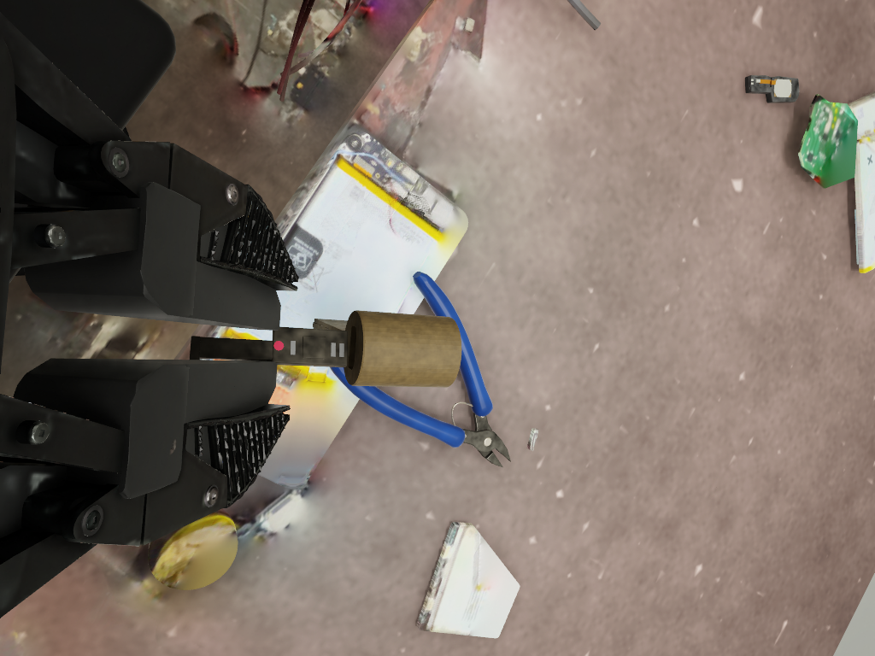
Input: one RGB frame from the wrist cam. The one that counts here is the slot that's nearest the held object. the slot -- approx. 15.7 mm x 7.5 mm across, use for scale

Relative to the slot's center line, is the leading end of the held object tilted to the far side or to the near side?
near side
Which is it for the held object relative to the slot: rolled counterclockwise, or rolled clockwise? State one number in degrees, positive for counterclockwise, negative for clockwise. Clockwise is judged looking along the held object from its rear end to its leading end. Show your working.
Across its leading end, its midline runs from [346, 366] to [346, 331]
Matched to the slot, that would run from [345, 366] to [348, 331]
So it's rolled about 23° counterclockwise
Final answer: 23
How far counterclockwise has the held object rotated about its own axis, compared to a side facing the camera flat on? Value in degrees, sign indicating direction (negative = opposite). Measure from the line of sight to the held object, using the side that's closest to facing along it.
14
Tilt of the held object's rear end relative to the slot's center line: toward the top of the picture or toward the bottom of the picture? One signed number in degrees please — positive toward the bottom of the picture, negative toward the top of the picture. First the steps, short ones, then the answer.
Leading end at [346, 349]
50 mm back along its center line: [197, 341]
If it were straight, that would be at [197, 342]
The difference has a component of 1.0 px toward the top of the picture
At about 3.04 px/mm, that's 1.0 / 3.04 = 0.3 mm
Its rear end leans asin(0.3 / 50) = 0° that way
Final answer: 0
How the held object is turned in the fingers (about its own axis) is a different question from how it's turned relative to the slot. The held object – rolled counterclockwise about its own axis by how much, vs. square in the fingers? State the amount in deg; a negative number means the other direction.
14
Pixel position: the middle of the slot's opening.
[352, 347]
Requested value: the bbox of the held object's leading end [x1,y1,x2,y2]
[345, 331, 347, 367]
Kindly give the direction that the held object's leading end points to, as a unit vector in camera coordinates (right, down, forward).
[0.94, 0.06, 0.34]
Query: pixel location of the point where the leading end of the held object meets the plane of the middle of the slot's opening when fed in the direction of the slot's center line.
[352, 349]
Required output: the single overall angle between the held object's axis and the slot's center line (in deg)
4
